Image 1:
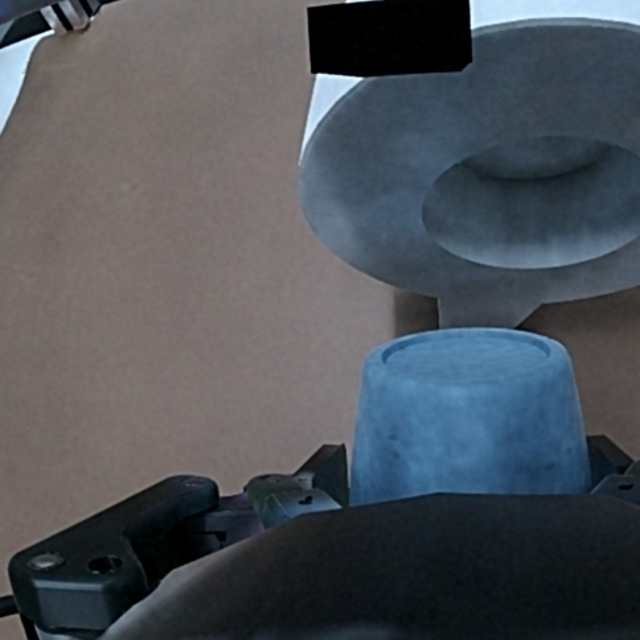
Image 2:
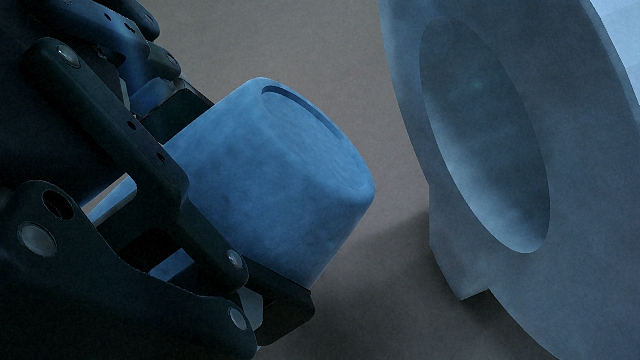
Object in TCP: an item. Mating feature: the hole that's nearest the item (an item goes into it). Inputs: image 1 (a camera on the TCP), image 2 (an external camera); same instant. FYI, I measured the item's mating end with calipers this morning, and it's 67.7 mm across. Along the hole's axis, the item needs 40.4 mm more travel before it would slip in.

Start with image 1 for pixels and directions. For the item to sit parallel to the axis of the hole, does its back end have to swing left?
no
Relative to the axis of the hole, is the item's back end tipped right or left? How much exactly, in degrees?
left, 2°
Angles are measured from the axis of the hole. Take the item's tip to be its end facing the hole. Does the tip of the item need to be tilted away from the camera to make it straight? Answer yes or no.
yes
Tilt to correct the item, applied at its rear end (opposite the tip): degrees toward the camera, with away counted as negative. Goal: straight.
34°
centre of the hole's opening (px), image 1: [543, 214]
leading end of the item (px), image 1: [465, 350]
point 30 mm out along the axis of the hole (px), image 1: [553, 310]
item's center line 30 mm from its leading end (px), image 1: [469, 454]
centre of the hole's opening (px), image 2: [474, 137]
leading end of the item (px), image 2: [317, 135]
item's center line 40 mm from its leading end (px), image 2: [237, 217]
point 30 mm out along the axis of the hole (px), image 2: [378, 175]
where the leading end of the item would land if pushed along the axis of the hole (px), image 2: [436, 89]
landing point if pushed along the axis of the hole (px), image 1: [462, 216]
